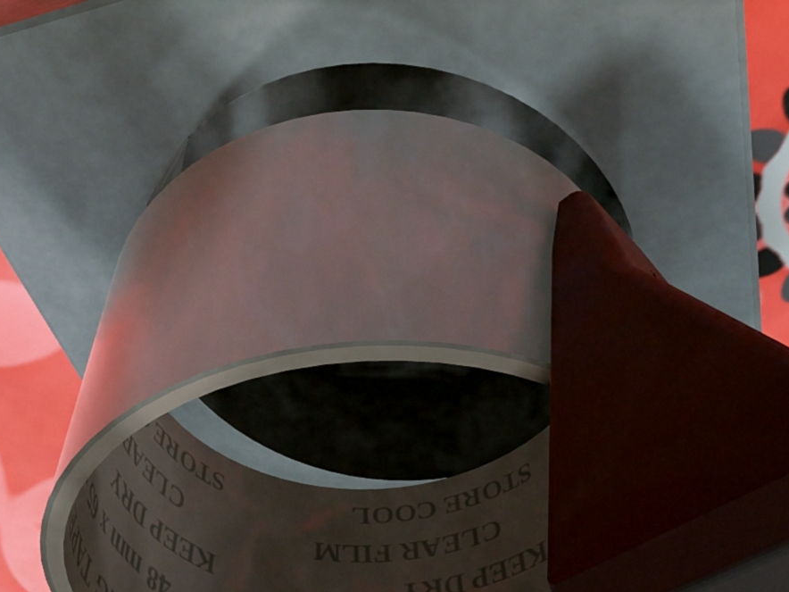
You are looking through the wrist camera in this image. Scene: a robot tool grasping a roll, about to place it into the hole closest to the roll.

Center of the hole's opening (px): (383, 306)
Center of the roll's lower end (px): (369, 340)
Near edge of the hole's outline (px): (423, 66)
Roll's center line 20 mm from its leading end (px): (373, 432)
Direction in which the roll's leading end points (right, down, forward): [-0.03, -0.68, 0.74]
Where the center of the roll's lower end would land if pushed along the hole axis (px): (375, 309)
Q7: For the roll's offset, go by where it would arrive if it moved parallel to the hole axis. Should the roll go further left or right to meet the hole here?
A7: right
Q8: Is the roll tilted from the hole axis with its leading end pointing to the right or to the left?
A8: Left
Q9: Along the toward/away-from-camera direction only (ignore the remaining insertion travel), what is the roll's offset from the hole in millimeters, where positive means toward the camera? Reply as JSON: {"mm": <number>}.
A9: {"mm": -1}
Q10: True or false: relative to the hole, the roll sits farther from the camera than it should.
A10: True
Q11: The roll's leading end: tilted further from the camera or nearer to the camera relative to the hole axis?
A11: Nearer
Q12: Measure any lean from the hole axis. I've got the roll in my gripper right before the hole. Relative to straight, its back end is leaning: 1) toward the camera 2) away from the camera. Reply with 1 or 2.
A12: 2
